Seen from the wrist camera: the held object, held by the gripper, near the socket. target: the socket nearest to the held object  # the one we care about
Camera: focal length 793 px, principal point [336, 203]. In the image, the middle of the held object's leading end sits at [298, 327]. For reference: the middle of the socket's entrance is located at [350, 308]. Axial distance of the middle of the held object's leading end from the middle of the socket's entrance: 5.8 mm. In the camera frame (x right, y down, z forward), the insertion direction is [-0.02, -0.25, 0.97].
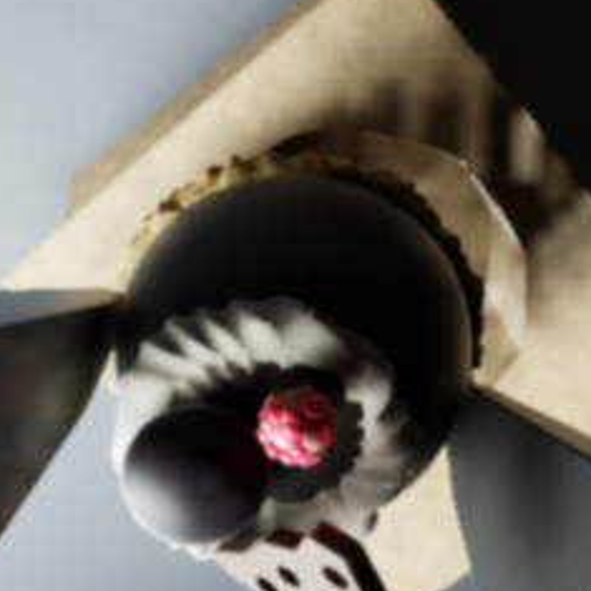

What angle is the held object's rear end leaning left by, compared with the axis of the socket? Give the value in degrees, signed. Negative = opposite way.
1.2
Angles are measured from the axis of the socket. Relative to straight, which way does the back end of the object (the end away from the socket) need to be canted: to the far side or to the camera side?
Camera side
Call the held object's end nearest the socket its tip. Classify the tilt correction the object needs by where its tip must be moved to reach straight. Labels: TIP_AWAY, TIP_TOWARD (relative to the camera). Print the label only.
TIP_AWAY
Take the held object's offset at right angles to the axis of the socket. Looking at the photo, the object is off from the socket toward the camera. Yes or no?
No
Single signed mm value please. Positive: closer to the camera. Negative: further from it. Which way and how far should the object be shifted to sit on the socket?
1
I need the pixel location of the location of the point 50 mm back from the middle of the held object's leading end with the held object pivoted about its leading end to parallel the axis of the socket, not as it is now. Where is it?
[287, 502]
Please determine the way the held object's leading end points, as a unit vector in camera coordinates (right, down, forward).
[0.00, -0.29, 0.96]
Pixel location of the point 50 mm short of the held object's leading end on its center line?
[279, 516]
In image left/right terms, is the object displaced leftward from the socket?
Yes
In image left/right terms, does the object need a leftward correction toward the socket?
No
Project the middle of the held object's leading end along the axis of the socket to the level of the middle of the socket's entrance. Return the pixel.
[299, 314]
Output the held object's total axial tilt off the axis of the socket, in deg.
2.5°
